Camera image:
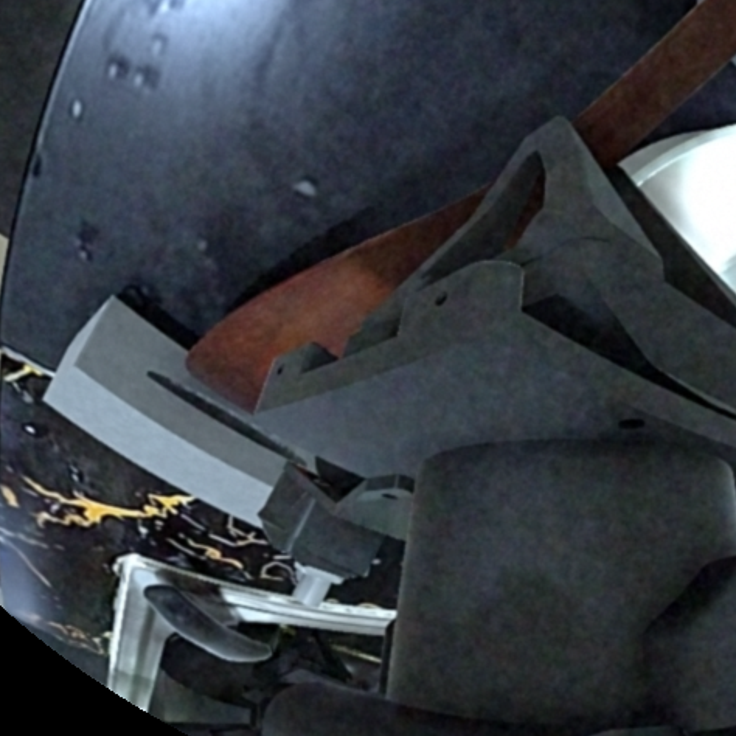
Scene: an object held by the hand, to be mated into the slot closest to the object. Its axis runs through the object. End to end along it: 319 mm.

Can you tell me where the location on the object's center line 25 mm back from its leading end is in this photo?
(280, 392)
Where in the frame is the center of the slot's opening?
(230, 419)
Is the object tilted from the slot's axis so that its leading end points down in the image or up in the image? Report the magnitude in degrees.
down, 1 deg
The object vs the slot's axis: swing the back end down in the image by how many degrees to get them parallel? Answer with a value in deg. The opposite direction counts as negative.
+1
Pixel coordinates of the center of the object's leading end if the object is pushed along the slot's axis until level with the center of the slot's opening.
(239, 419)
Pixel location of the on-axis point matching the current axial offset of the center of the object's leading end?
(239, 412)
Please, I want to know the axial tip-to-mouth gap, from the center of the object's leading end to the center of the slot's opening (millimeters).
9 mm
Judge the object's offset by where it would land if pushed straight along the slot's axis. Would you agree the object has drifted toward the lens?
No
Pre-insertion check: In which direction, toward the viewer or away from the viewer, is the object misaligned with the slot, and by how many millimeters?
Away from the viewer, 4 mm
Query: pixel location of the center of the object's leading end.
(249, 413)
